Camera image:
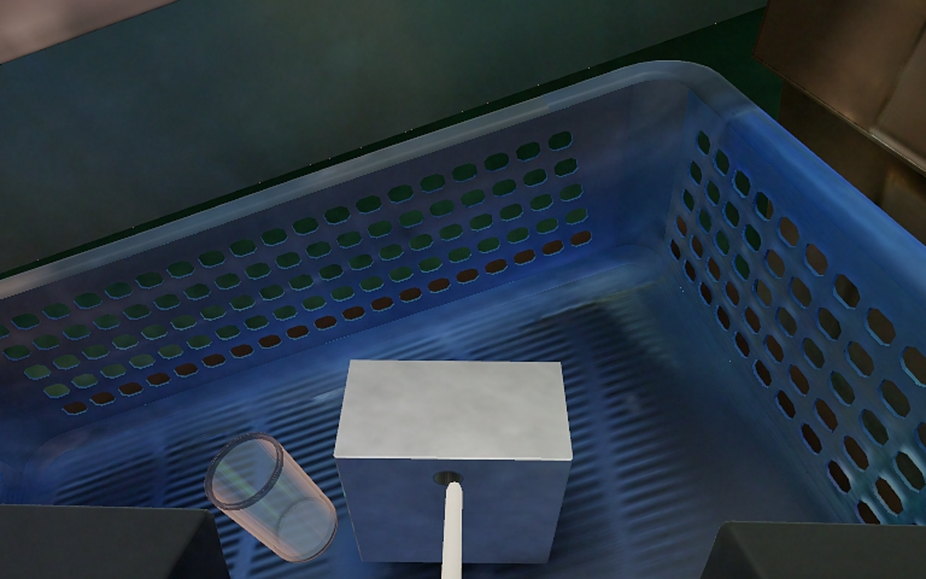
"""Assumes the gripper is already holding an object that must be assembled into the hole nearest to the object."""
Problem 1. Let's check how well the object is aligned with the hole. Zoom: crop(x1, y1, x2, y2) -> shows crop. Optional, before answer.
crop(400, 409, 570, 579)
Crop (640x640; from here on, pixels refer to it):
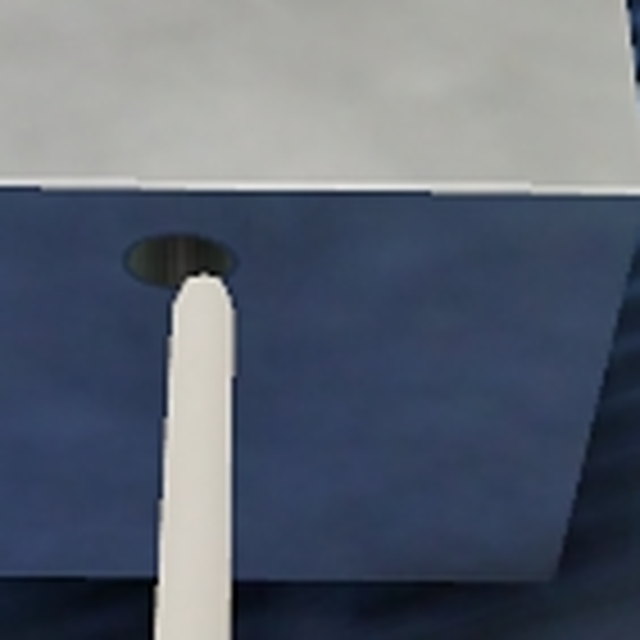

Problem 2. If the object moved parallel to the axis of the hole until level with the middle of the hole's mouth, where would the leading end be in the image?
x=205, y=229

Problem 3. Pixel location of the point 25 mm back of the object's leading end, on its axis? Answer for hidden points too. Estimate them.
x=193, y=599

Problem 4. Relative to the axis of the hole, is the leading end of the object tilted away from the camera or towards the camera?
away

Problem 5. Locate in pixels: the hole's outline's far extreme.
x=179, y=287

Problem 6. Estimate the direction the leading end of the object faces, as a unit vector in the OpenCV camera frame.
[0.02, -0.62, 0.79]

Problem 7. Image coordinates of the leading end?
x=203, y=288

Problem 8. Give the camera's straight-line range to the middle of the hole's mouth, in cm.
20.0 cm

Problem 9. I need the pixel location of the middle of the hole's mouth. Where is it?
x=180, y=261

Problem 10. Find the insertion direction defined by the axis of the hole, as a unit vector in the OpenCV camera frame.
[0.01, -0.70, 0.71]

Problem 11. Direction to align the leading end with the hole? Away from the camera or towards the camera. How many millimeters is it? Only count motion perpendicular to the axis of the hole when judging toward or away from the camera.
away, 5 mm

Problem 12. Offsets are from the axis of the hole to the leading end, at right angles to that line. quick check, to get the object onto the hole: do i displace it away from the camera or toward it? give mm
away from the camera, 5 mm

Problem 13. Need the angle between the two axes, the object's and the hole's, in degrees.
6 degrees
